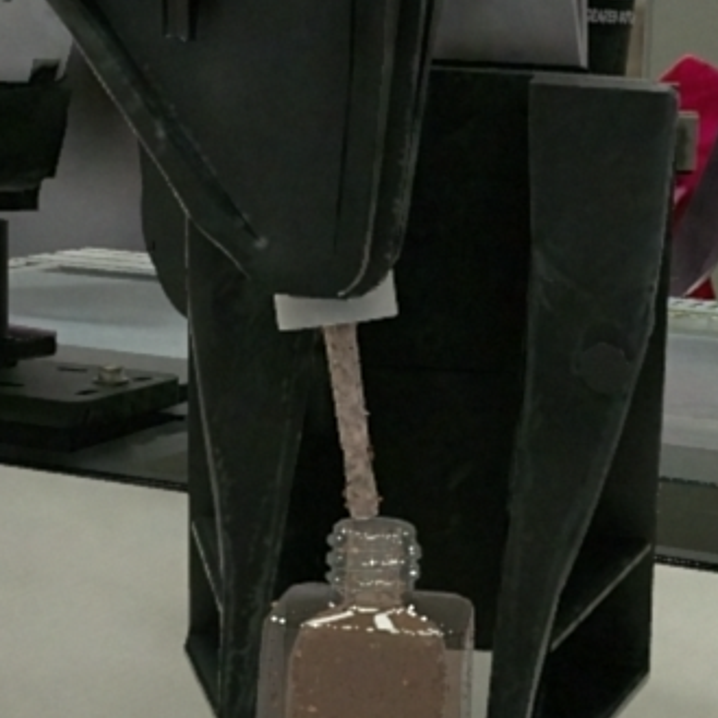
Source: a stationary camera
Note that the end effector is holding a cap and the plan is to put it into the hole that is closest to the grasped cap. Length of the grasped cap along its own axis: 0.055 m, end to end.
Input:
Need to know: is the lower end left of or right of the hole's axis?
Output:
left
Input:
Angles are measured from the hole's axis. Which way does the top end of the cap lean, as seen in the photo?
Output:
Left
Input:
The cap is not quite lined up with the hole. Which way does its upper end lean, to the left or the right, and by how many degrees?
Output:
To the left, 8.8°
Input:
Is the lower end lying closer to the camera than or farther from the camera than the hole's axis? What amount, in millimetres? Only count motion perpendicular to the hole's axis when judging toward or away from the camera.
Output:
5.2 mm closer
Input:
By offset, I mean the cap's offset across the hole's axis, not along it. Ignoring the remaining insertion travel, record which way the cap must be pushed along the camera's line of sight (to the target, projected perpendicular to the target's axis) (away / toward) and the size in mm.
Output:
Away, 5.2 mm
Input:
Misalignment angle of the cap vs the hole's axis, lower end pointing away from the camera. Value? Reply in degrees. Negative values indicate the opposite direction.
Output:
-7.1
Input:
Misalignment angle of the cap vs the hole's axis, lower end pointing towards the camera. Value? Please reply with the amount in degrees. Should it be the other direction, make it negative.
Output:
7.1
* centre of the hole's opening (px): x=374, y=527
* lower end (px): x=367, y=519
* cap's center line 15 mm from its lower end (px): x=351, y=401
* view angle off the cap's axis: 81.8 degrees
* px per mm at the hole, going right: 7.8
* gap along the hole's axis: 2.5 mm
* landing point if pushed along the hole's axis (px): x=367, y=538
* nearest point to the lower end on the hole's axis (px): x=374, y=508
